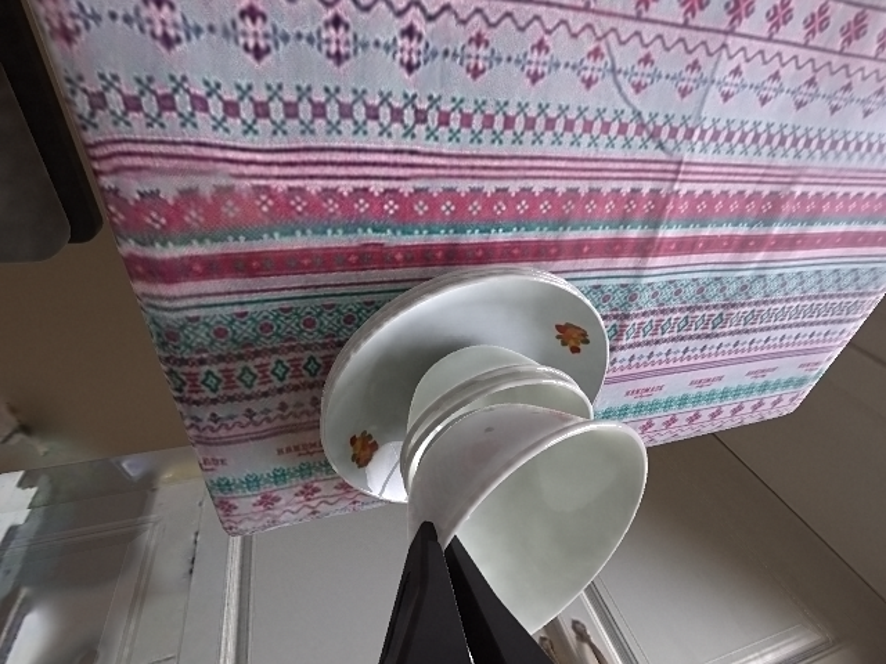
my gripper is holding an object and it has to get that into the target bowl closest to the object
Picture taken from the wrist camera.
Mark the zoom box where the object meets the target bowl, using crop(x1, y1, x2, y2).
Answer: crop(180, 184, 660, 664)
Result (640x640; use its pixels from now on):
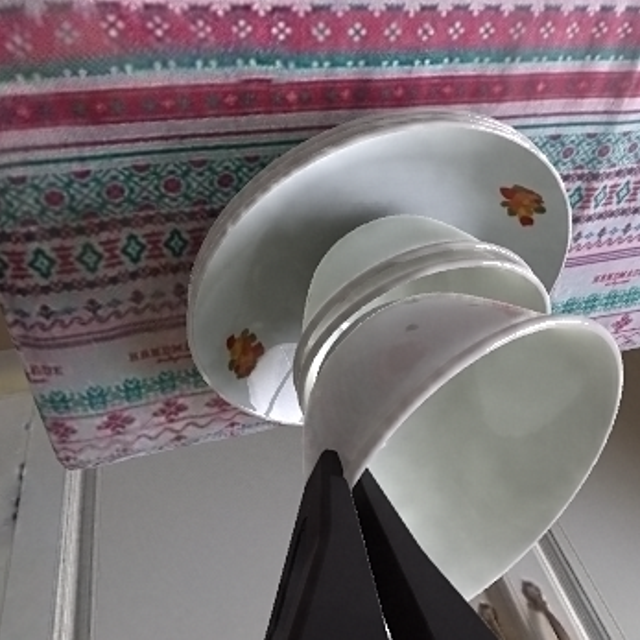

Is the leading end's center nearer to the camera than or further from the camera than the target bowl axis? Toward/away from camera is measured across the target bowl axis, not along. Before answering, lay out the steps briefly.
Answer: Leading end at (382, 365), target bowl at (430, 364)
Gap along the axis ≈ 11.3 mm
Pushed straight in, it lands at (372, 340)
Its miss has a component of 46.1 px nearer to the camera
Scale that way ≈ 1.53 px/mm
Offset = 46.1 / 1.53 = 30.1 mm
Answer: Nearer

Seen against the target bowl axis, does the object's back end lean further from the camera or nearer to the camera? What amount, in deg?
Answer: 4 degrees nearer

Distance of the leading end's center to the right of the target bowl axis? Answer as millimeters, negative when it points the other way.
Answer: -16.3

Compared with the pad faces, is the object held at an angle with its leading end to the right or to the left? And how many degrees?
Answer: 24 degrees left

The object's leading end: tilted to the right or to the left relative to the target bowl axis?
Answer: Left

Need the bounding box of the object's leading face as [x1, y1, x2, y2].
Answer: [314, 298, 444, 428]

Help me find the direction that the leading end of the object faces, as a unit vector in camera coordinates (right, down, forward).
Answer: [-0.49, -0.39, 0.78]
